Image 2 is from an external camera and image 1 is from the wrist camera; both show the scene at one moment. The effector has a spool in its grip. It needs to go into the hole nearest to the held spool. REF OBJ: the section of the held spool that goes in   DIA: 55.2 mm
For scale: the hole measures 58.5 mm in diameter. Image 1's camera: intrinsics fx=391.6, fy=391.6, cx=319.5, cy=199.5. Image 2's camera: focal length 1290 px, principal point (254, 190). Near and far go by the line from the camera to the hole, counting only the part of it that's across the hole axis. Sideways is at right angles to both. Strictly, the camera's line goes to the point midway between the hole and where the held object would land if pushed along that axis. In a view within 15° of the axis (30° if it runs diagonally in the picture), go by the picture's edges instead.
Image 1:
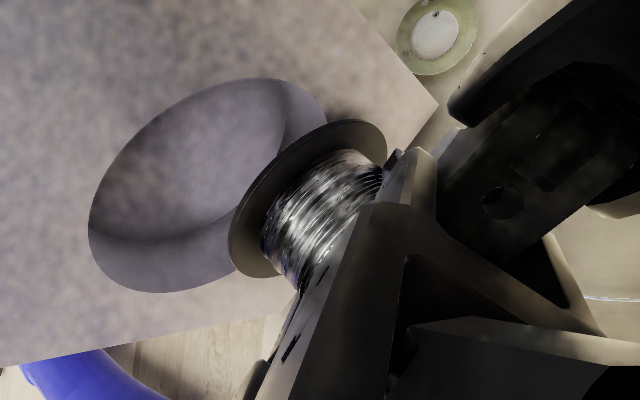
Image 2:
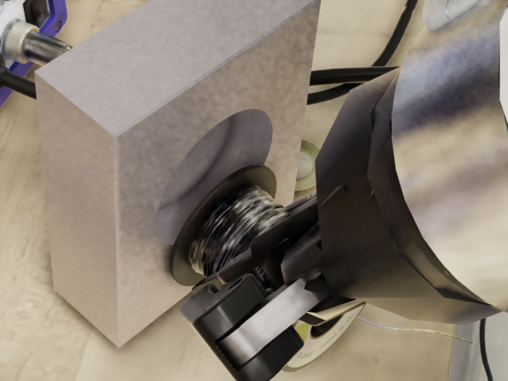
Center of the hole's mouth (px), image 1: (230, 198)
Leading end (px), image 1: (312, 203)
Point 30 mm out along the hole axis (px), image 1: (312, 295)
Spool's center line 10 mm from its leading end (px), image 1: (335, 226)
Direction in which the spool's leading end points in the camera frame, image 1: [-0.62, -0.61, 0.48]
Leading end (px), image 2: (222, 224)
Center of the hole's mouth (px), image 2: (216, 178)
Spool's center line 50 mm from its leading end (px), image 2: (320, 304)
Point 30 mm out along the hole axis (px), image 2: (277, 226)
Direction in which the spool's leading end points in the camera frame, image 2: [-0.71, -0.56, 0.41]
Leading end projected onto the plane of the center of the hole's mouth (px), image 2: (219, 222)
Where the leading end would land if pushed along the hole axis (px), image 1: (310, 200)

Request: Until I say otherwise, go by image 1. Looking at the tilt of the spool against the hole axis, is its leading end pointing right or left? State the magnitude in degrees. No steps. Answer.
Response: 0°

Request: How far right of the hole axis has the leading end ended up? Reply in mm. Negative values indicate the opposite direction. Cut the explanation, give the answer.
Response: +14.3

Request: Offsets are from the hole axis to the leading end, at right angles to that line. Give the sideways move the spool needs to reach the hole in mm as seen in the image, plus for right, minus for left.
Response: -14.3 mm

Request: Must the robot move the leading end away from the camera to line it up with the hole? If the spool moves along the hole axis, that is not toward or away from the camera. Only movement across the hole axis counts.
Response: No

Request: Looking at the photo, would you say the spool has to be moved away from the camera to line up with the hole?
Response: No
